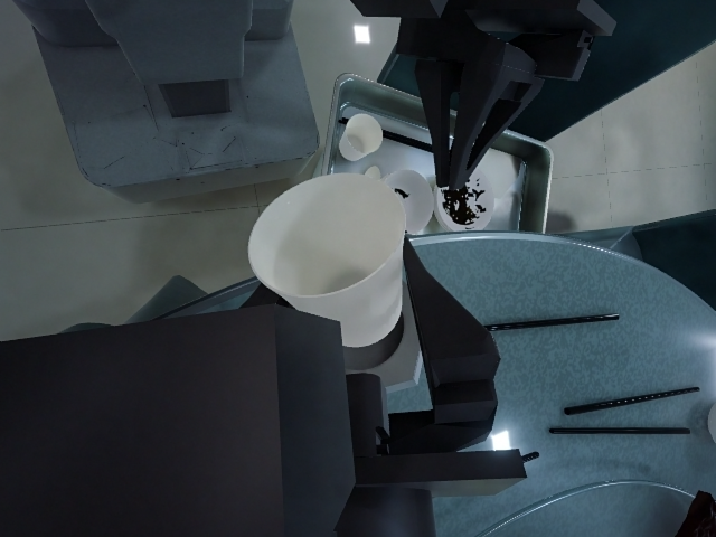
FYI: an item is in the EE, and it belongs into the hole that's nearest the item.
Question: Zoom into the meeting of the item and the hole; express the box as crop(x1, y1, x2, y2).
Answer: crop(240, 190, 450, 400)
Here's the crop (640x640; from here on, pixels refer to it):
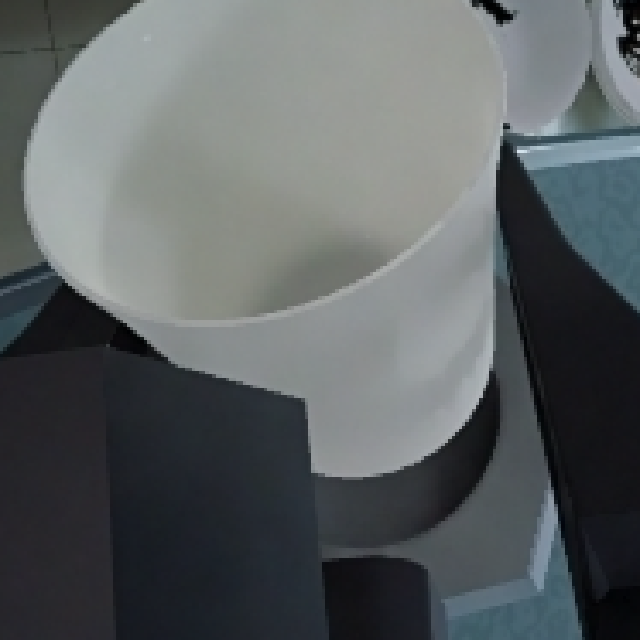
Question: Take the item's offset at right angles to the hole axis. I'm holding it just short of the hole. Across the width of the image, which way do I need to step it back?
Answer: To the left.
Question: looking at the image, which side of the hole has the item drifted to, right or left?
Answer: right
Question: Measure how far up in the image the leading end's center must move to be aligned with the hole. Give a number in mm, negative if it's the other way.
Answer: -2.2
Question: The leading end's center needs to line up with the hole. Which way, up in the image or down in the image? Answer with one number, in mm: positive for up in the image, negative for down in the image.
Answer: -2.2
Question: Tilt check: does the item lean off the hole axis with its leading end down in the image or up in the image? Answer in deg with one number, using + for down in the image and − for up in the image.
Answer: 10
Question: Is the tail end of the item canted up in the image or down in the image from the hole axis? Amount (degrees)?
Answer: Up, 10°
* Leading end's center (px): [364, 358]
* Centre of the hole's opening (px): [364, 408]
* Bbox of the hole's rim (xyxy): [235, 284, 500, 548]
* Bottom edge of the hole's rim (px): [364, 548]
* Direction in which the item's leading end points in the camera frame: [0.21, 0.57, 0.80]
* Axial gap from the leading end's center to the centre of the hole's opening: 27.9 mm
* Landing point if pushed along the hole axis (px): [390, 397]
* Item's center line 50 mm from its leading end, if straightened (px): [293, 257]
